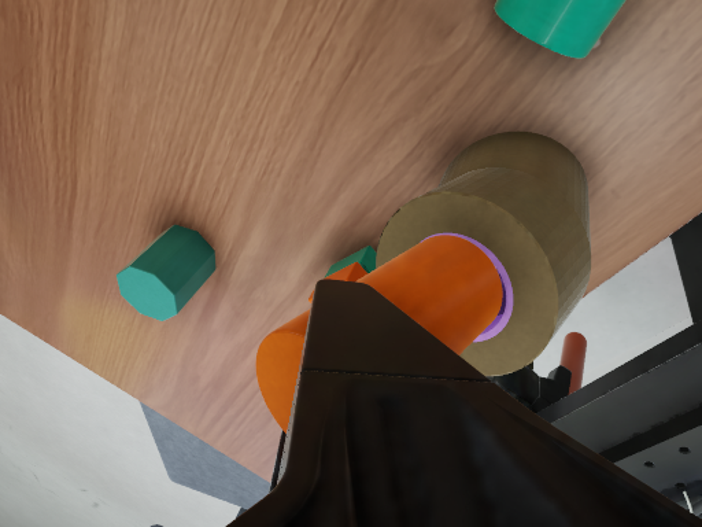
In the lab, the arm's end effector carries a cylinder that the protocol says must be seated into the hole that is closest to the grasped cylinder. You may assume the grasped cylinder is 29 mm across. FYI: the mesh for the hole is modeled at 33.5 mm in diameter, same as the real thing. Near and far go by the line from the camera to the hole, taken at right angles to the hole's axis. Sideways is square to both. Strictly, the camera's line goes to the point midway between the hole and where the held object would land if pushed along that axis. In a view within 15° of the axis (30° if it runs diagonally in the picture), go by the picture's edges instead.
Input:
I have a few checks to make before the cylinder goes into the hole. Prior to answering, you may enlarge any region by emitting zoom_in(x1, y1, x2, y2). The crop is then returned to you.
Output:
zoom_in(372, 100, 702, 430)
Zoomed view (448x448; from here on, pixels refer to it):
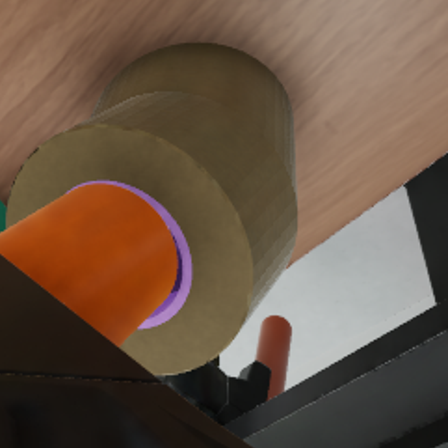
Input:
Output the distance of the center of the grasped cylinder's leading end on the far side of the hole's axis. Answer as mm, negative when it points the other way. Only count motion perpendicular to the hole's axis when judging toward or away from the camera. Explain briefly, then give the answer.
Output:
Leading end at (110, 250), hole at (114, 256)
Gap along the axis ≈ 18.9 mm
Pushed straight in, it lands at (150, 217)
Its miss has a component of 52.9 px nearer to the camera
Scale that way ≈ 3.62 px/mm
Offset = 52.9 / 3.62 = 14.6 mm
Final answer: -14.6
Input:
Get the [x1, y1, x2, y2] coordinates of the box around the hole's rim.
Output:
[53, 189, 182, 320]
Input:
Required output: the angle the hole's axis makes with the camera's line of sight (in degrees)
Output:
37°
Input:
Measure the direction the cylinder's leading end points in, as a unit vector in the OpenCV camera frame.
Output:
[0.62, -0.34, 0.71]
